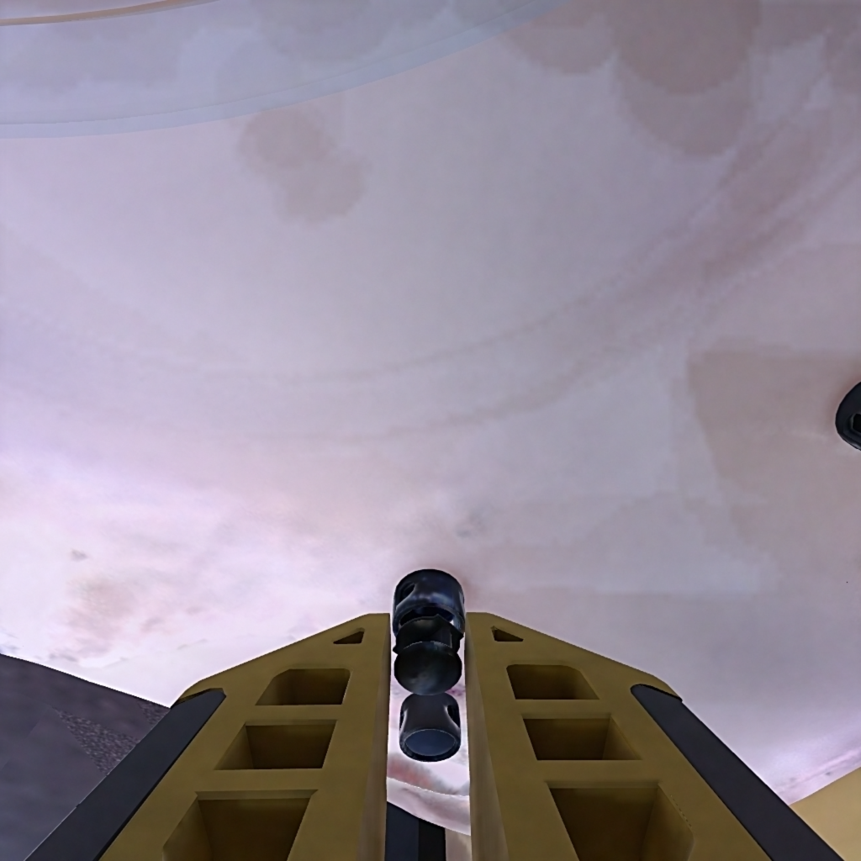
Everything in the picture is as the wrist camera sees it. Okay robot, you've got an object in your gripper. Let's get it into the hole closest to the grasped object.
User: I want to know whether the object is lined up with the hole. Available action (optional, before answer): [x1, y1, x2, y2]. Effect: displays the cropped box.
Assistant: [350, 550, 530, 730]
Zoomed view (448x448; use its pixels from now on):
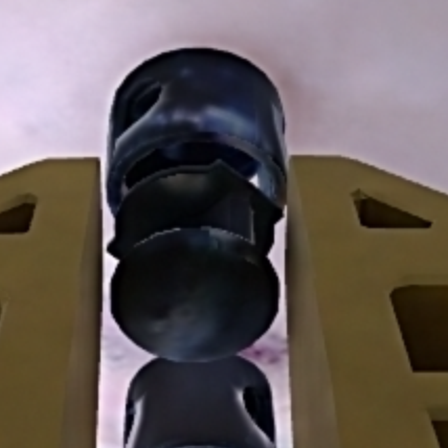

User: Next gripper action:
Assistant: Tilt the object's back end 3.5° to the far side, pivoting on its leading end. Shift the object 3.1 mm to the far side. Then slide it straight in.
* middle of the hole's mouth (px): (197, 198)
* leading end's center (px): (194, 224)
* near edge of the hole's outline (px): (197, 142)
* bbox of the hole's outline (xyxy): [121, 143, 273, 249]
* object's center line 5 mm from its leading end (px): (194, 276)
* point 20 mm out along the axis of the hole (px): (199, 431)
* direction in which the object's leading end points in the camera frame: [-0.01, -0.39, 0.92]
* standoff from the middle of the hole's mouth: 5.1 mm
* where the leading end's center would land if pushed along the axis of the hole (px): (194, 173)
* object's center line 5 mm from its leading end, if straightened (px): (194, 278)
